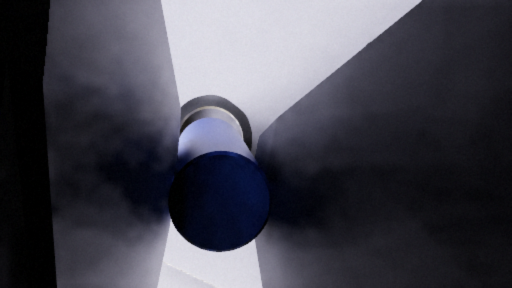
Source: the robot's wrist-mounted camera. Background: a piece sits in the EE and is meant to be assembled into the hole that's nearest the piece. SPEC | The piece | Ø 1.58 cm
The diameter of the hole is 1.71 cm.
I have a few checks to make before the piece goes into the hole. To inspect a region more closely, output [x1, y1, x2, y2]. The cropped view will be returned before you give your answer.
[110, 80, 270, 240]
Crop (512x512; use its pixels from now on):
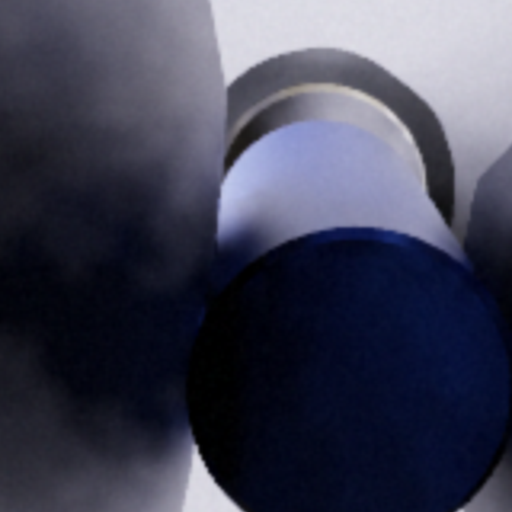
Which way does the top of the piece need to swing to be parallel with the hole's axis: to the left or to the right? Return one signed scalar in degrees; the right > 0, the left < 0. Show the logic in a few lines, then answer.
Leading end at (321, 223)
30 mm back along its center line: (338, 308)
If it were straight, that would be at (310, 216)
The difference has a component of 28.2 px to the right
At about 17.34 px/mm, that's 28.2 / 17.34 = 1.6 mm
Its top leans asin(1.6 / 30) = 3° that way, so its leading end points to the left
So: -3
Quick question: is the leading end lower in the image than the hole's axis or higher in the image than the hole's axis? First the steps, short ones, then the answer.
Leading end at (321, 223), hole at (319, 189)
Gap along the axis ≈ 7.6 mm
Pushed straight in, it lands at (323, 225)
Its miss has a component of 35.4 px toward the bottom of the picture
Scale that way ≈ 12.57 px/mm
Offset = 35.4 / 12.57 = 2.8 mm
So: Lower
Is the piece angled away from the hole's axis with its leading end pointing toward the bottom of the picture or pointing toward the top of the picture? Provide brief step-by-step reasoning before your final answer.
Leading end at (321, 223)
30 mm back along its center line: (338, 308)
If it were straight, that would be at (310, 216)
The difference has a component of 91.7 px toward the bottom of the picture
At about 17.3 px/mm, that's 91.7 / 17.3 = 5.3 mm
Its top leans asin(5.3 / 30) = 10° that way, so its leading end points toward the top of the picture
So: Up
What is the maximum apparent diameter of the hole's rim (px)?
216 px
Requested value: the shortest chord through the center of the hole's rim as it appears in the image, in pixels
212 px
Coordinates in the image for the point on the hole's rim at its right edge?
(427, 189)
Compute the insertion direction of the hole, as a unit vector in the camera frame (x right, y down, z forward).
[-0.06, 0.02, 1.00]
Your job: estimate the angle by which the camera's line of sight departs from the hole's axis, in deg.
2°
